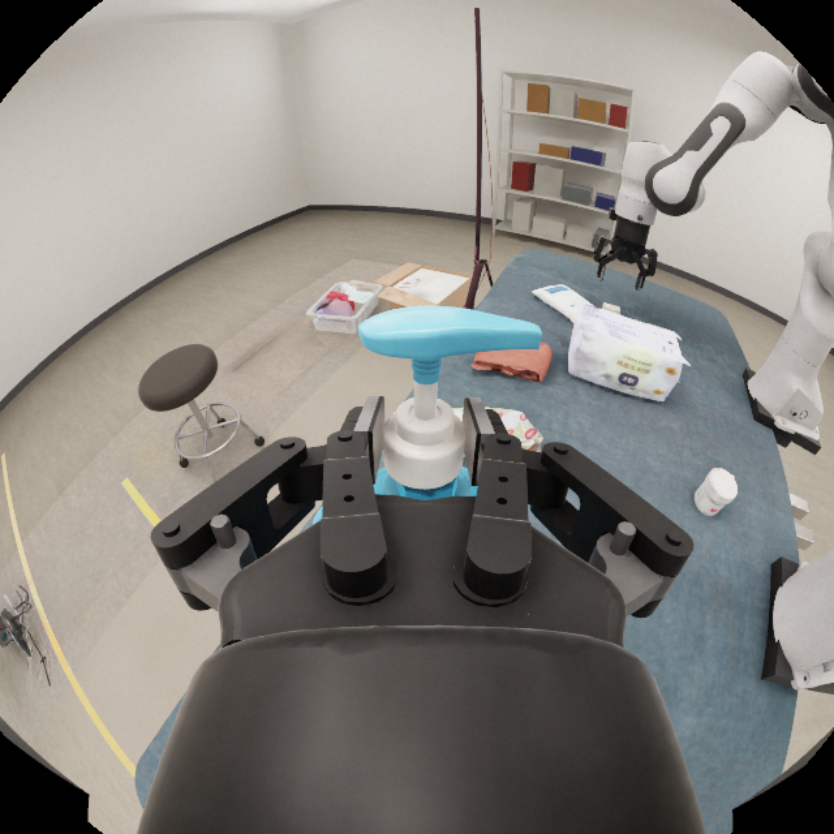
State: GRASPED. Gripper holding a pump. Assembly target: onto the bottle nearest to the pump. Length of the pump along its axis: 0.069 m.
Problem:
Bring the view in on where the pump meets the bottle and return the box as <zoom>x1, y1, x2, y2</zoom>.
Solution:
<zoom>260, 200, 560, 500</zoom>
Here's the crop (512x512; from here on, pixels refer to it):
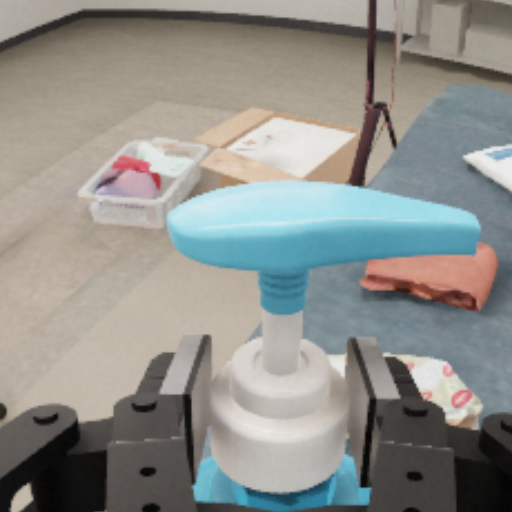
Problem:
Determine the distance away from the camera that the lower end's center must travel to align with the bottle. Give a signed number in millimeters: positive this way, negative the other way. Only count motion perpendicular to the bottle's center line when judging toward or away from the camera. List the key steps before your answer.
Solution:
Lower end at (278, 442), bottle at (284, 459)
Gap along the axis ≈ 6.9 mm
Pushed straight on, it lands at (278, 457)
Its miss has a component of 1.7 px away from the camera
Scale that way ≈ 2.94 px/mm
Offset = 1.7 / 2.94 = 0.6 mm
Answer: -0.6
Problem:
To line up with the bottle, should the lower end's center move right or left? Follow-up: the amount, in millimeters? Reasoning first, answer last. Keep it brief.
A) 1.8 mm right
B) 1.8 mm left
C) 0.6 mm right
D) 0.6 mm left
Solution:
Lower end at (278, 442), bottle at (284, 459)
Gap along the axis ≈ 6.9 mm
Pushed straight on, it lands at (278, 457)
Its miss has a component of 6.5 px left
Scale that way ≈ 3.67 px/mm
Offset = 6.5 / 3.67 = 1.8 mm
Answer: A
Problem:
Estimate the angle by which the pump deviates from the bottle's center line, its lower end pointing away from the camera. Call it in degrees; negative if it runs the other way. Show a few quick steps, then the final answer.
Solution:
If it were straight, the pump would be seen about 38° from end-on
It's seen about 45° from end-on
Its top leans 45 - 38 = 7° away from the camera, so its lower end points toward the camera
Answer: -7
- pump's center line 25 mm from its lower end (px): (280, 367)
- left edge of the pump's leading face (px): (211, 441)
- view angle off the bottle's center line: 36°
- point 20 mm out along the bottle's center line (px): (285, 412)
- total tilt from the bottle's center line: 8°
